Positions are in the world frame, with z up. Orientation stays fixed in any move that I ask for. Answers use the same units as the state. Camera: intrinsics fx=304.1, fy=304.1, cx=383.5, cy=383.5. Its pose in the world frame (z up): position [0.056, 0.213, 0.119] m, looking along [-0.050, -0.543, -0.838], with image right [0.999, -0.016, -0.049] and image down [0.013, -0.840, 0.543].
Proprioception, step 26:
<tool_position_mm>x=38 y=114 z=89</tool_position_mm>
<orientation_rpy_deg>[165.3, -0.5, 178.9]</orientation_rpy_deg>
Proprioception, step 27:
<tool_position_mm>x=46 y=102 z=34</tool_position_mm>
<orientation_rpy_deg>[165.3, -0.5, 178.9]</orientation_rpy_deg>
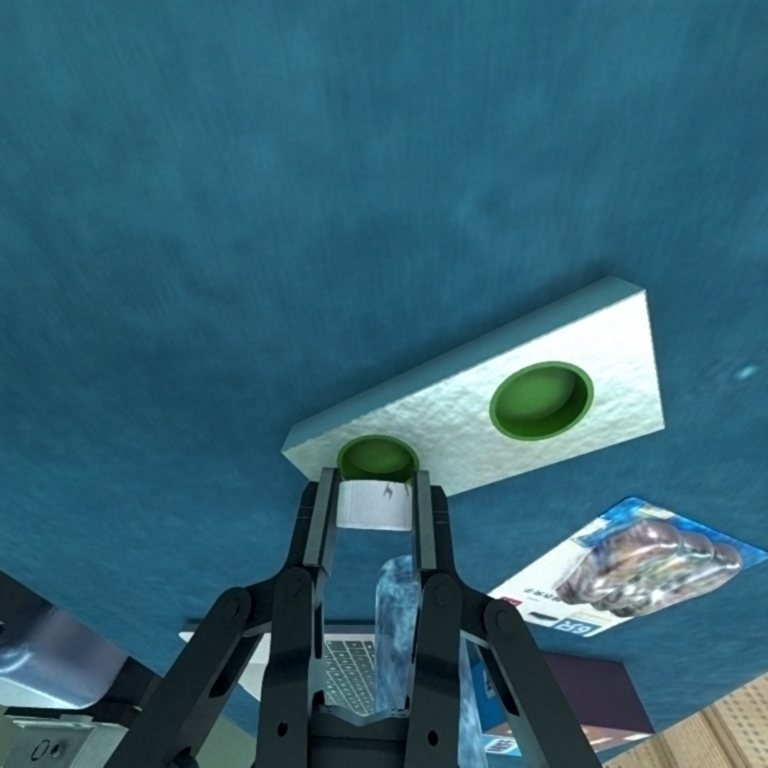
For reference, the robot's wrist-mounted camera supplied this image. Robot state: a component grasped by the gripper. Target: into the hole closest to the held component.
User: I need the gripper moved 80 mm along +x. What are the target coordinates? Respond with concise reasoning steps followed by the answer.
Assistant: Now at x=46 y=102 z=34
Move by x=80 y=0 z=0
x: 46 + 80 = 126
y: 102 + 0 = 102
z: 34 + 0 = 34
Final answer: x=126 y=102 z=34
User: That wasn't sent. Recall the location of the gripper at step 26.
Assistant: x=38 y=114 z=89
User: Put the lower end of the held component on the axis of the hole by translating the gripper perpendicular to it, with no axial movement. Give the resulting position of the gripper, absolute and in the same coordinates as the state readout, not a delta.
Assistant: x=46 y=103 z=34
